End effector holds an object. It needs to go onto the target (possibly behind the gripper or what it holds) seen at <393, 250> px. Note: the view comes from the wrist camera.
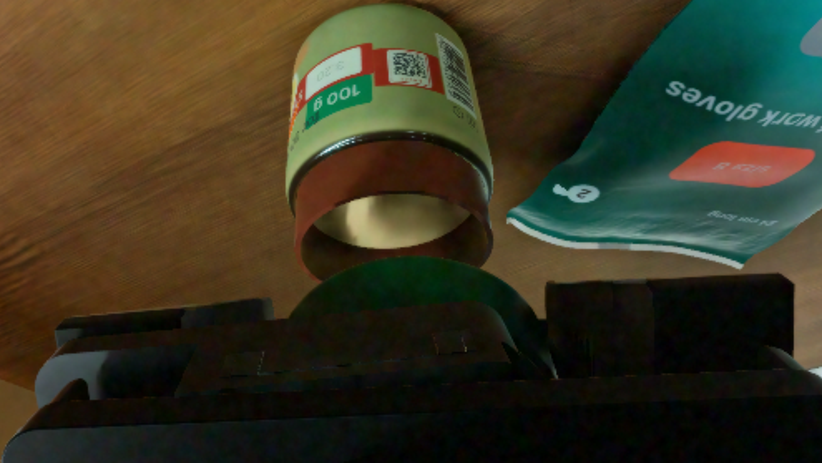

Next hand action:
Tilt the object's tail end 20° away from the viewer, pivoting on its leading end. Move the object 2.5 mm to the left and 10.6 mm away from the viewer. Then push it straight on.
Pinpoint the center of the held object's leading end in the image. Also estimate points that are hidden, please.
(411, 361)
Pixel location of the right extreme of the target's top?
(494, 243)
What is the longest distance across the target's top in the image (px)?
198 px
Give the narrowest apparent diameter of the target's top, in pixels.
109 px
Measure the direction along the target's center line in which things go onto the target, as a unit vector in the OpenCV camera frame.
[-0.02, -0.77, 0.64]
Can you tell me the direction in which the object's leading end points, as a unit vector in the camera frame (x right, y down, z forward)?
[0.04, -0.50, 0.87]
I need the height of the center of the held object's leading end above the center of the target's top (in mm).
39.8 mm
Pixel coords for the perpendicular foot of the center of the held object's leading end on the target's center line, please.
(402, 379)
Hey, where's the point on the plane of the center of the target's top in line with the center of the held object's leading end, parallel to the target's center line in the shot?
(400, 230)
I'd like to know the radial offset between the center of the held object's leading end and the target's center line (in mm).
10.9 mm
